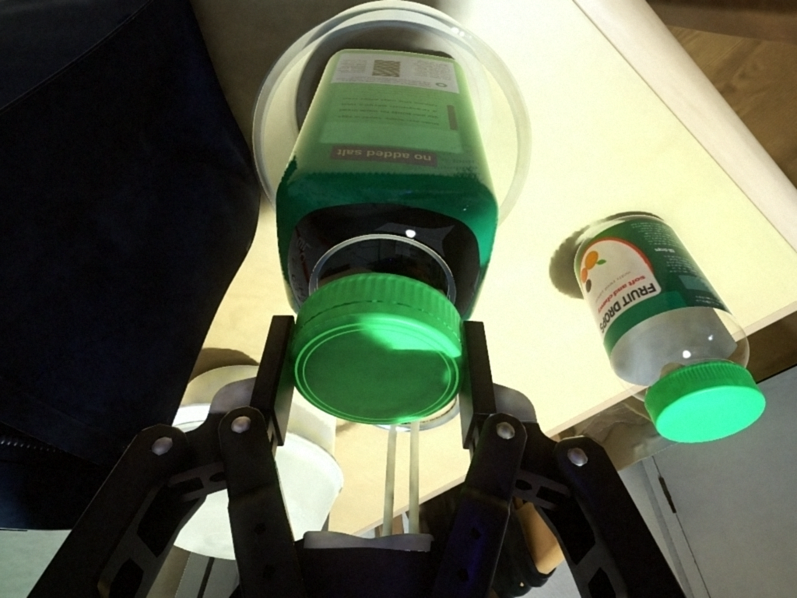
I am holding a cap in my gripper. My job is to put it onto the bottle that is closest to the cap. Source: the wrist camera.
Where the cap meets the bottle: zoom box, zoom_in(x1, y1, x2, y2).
zoom_in(280, 130, 590, 440)
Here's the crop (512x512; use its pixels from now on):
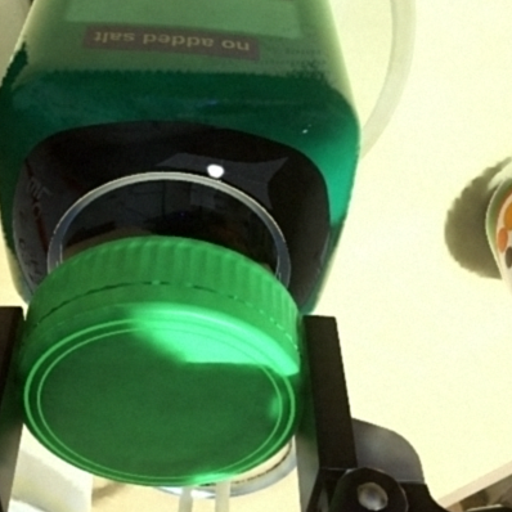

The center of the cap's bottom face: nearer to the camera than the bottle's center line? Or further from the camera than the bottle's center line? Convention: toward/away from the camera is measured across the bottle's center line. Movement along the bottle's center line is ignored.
Further

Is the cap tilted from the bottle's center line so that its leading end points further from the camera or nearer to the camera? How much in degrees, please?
0 deg

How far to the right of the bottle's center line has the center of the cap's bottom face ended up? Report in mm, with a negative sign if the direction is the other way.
0

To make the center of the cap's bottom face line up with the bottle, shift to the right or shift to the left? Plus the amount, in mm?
0 mm

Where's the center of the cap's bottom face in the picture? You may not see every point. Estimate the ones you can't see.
(164, 340)

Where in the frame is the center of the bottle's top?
(168, 277)

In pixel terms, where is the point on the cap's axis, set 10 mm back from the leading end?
(162, 376)

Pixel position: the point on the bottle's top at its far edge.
(163, 357)

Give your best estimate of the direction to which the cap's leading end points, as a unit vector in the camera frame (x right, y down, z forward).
[0.02, -0.69, 0.73]

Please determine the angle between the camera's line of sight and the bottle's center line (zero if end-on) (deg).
43

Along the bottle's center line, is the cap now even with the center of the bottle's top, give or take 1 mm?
No

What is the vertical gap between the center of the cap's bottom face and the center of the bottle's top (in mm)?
19

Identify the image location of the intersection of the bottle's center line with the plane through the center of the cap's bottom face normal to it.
(164, 337)

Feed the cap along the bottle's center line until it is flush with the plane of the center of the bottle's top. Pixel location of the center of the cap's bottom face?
(168, 280)
